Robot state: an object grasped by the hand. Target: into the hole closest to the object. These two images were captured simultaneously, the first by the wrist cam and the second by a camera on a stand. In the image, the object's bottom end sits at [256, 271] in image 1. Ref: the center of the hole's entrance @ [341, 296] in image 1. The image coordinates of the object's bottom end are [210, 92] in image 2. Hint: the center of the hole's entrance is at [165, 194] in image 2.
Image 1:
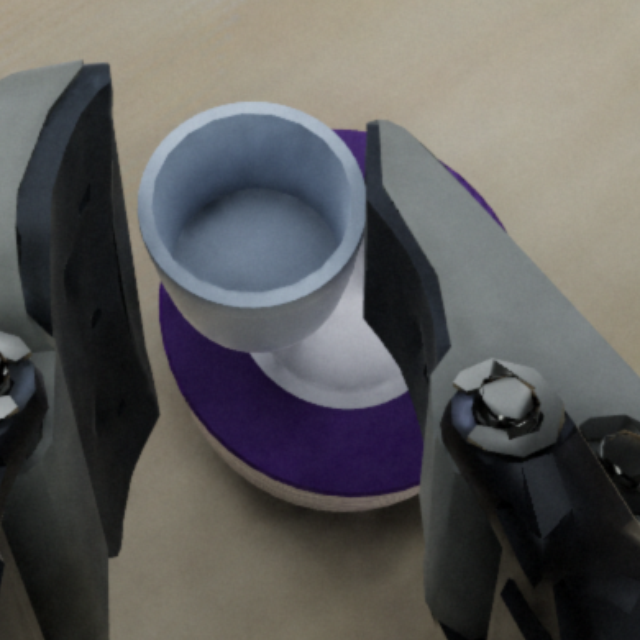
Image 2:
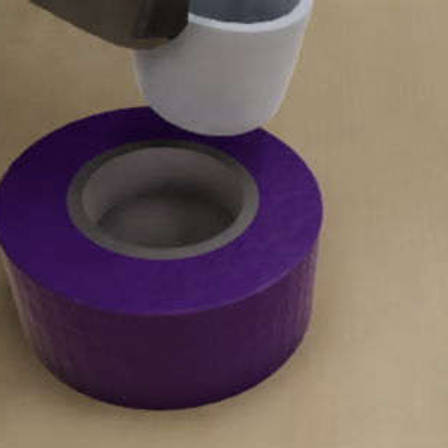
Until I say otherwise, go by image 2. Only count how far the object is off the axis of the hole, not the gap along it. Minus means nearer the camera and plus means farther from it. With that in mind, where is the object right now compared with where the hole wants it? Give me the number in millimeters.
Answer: +10 mm
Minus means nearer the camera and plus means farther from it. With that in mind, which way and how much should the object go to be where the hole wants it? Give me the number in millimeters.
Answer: -10 mm
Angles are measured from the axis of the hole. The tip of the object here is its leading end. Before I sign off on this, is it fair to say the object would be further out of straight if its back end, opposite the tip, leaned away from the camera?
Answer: No
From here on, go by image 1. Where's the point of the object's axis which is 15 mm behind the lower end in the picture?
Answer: [253, 224]
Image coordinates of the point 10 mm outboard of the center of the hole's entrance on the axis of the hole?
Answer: [344, 278]
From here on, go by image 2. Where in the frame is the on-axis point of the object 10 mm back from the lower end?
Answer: [215, 45]
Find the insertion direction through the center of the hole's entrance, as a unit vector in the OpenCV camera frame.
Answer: [-0.15, 0.68, 0.72]
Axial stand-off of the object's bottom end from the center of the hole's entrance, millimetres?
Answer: 16 mm
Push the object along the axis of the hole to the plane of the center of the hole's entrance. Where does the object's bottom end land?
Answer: [211, 162]
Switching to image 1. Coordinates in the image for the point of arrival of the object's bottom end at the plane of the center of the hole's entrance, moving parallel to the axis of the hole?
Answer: [258, 299]
